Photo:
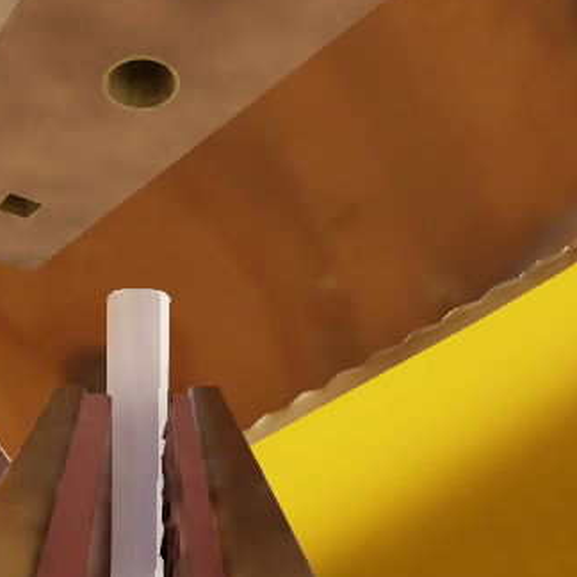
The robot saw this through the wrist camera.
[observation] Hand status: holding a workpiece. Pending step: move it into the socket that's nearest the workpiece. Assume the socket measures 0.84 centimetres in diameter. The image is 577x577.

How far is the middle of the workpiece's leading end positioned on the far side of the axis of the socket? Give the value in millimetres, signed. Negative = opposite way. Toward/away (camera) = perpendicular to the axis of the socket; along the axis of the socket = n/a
-1.6
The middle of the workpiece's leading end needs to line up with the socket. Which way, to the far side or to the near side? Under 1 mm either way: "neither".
far side
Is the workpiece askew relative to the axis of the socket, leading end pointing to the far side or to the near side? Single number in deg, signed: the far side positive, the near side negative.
-12
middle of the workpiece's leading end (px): x=138, y=293
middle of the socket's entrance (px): x=141, y=85
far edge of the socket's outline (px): x=140, y=108
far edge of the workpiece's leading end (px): x=138, y=299
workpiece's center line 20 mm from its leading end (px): x=136, y=464
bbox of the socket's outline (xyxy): [106, 59, 175, 108]
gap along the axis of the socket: 26.4 mm
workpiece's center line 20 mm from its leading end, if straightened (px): x=137, y=463
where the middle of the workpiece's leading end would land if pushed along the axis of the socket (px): x=139, y=75
